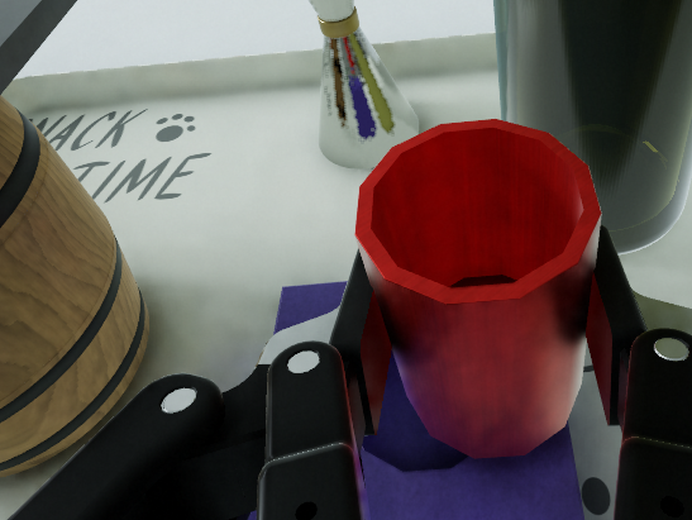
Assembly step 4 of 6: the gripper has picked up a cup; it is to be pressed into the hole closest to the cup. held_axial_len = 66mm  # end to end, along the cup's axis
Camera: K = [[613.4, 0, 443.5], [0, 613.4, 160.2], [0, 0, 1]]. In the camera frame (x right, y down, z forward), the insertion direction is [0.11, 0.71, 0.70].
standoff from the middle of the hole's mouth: 0.0088 m
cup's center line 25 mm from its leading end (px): (486, 317)
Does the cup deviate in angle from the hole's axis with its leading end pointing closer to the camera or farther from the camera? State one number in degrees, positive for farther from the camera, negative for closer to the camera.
-0.3
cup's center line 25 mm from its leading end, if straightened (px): (485, 317)
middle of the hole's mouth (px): (426, 382)
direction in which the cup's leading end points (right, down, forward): [0.10, 0.71, 0.70]
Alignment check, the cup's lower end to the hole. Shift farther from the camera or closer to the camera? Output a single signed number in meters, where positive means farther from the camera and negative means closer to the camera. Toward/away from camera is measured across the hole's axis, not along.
0.0044
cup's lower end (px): (491, 368)
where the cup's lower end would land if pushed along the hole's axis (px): (493, 384)
